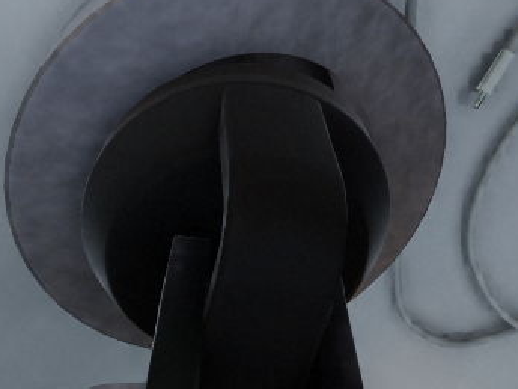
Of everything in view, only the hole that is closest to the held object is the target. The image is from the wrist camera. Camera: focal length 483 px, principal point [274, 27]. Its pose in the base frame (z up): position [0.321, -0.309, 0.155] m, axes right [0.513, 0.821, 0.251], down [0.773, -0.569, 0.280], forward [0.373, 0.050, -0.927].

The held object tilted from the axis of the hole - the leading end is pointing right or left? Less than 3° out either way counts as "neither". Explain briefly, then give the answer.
Leading end at [239, 192]
50 mm back along its center line: [245, 370]
If it were straight, that would be at [291, 362]
The difference has a component of 46.3 px left
At about 5.87 px/mm, that's 46.3 / 5.87 = 7.9 mm
Its rear end leans asin(7.9 / 50) = 9° that way, so its leading end points right
Final answer: right
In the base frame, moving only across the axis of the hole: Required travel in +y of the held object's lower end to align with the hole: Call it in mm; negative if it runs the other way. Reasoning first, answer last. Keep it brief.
Move right ≈ 4.2 mm, along [0.30, 0.95, 0.00]
Move away from the camera ≈ 2.1 mm, along [0.95, -0.30, 0.00]
y: 4.2 × 0.95 + 2.1 × -0.3 = 3.4 mm
Final answer: 3.4
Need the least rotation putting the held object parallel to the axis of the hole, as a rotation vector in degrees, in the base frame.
[-8, 5, 0]
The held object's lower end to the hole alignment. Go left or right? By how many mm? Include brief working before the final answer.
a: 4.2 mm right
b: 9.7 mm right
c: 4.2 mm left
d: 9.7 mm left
Leading end at [239, 192], hole at [250, 178]
Gap along the axis ≈ 7.2 mm
Pushed straight in, it lands at [234, 177]
Its miss has a component of 14.7 px left
Scale that way ≈ 3.52 px/mm
Offset = 14.7 / 3.52 = 4.2 mm
Final answer: a
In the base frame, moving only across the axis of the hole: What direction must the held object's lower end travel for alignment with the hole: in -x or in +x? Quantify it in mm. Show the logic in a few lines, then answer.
Move right ≈ 4.2 mm, along [0.30, 0.95, 0.00]
Move away from the camera ≈ 2.1 mm, along [0.95, -0.30, 0.00]
x: 4.2 × 0.3 + 2.1 × 0.95 = 3.3 mm
Final answer: 3.3 mm +x
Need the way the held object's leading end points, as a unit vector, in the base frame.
[0.08, 0.14, -0.99]
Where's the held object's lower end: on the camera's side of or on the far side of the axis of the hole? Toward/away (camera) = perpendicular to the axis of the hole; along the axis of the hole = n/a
camera's side
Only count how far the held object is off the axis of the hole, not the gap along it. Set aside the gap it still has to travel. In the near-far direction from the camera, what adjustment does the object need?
Move it farther from the camera.
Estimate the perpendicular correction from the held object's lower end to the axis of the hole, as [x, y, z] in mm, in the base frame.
[3.2, 3.4, 0.0]
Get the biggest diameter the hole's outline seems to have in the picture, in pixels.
275
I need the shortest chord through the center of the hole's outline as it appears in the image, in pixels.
224
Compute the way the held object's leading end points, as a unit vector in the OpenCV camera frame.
[-0.09, -0.29, 0.95]
